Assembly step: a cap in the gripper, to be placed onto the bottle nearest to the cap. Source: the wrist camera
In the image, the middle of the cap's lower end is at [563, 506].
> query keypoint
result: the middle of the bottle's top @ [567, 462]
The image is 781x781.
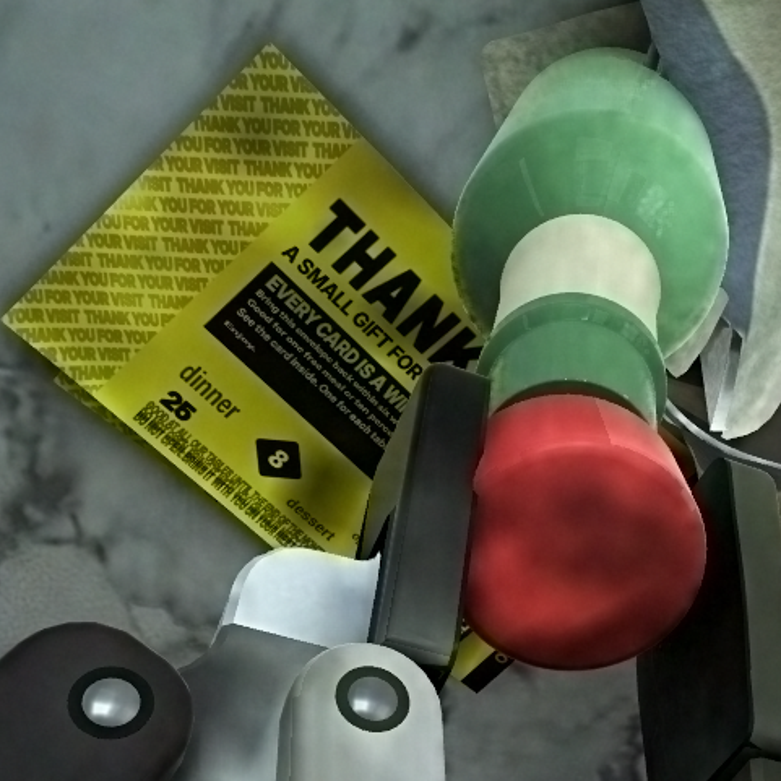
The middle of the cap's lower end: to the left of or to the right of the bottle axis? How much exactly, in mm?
Left, 0.3 mm
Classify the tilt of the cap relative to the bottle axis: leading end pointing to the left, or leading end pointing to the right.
Left
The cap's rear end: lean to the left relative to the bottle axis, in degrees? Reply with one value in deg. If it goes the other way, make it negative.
-7
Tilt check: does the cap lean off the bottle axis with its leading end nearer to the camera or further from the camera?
Further
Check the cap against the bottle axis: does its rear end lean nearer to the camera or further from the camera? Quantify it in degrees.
Nearer, 5°
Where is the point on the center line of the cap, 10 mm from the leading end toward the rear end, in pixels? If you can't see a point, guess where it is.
[573, 550]
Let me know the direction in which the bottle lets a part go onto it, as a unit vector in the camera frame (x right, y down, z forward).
[0.02, -0.45, 0.89]
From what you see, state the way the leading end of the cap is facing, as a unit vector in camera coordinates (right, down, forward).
[-0.09, -0.37, 0.92]
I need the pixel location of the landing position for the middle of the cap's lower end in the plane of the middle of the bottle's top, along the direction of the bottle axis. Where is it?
[564, 460]
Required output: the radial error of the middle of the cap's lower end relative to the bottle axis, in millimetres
0.4 mm
